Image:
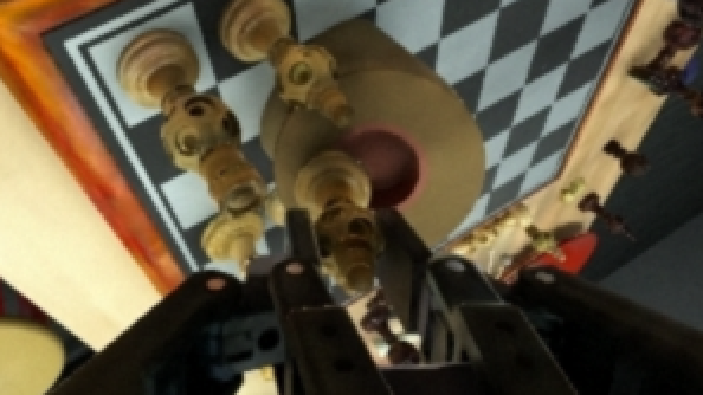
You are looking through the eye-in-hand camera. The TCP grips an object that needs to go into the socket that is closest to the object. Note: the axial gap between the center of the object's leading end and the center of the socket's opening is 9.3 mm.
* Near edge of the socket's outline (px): [376, 130]
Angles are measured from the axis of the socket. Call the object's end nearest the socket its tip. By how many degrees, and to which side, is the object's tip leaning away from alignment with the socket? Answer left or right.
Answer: 9 degrees, left
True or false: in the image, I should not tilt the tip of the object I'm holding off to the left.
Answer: True
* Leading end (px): [331, 185]
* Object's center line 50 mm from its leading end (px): [352, 248]
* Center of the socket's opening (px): [375, 171]
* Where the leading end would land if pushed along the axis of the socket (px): [332, 175]
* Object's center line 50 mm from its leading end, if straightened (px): [324, 256]
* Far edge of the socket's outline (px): [374, 210]
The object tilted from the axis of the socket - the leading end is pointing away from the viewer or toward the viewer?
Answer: Away
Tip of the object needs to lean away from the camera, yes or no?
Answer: No
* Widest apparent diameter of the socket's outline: 88 px
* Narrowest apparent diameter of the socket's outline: 79 px
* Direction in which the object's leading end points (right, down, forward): [0.01, -0.33, 0.94]
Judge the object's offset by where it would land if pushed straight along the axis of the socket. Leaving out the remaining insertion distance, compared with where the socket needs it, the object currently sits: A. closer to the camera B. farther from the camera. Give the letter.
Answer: B
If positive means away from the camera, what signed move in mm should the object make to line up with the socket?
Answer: -1.9 mm
